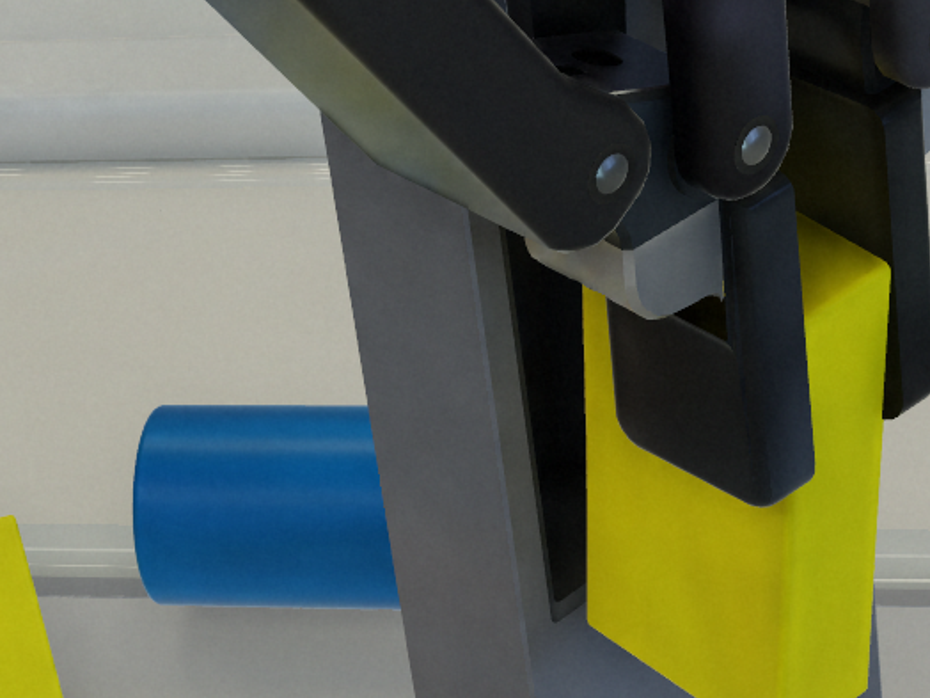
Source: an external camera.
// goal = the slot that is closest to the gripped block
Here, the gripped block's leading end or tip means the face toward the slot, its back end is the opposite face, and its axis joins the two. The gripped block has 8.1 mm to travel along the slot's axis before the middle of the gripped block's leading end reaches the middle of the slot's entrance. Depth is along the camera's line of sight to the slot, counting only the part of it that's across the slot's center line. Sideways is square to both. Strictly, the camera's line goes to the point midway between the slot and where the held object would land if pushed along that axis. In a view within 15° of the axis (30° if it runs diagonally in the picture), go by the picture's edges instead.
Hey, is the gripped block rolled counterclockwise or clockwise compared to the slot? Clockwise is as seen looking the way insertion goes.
clockwise
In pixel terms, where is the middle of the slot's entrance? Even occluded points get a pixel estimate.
(588, 341)
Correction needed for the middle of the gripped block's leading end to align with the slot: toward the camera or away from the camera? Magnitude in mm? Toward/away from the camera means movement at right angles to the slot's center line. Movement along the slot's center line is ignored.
0.1 mm away
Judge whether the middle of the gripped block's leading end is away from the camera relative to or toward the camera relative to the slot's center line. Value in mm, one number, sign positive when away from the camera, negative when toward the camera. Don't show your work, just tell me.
-0.1
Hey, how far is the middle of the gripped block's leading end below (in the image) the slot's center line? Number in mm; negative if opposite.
2.7
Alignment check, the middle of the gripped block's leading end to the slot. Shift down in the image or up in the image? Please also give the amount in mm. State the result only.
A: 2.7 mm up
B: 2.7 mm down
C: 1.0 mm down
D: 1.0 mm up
A
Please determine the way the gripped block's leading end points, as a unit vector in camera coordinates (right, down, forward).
[-0.64, -0.41, 0.65]
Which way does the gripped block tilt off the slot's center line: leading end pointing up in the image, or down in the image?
up
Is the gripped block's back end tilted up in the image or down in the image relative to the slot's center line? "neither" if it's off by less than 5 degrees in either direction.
neither
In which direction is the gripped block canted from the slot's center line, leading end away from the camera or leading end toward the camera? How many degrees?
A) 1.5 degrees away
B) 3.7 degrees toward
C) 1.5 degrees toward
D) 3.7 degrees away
B
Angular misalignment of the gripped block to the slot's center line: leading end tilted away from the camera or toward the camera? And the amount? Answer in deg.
3.7 degrees toward
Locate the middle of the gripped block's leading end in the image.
(629, 391)
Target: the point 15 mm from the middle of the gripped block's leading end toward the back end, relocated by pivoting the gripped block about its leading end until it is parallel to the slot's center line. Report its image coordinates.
(732, 448)
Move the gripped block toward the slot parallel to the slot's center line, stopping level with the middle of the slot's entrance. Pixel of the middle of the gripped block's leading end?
(575, 362)
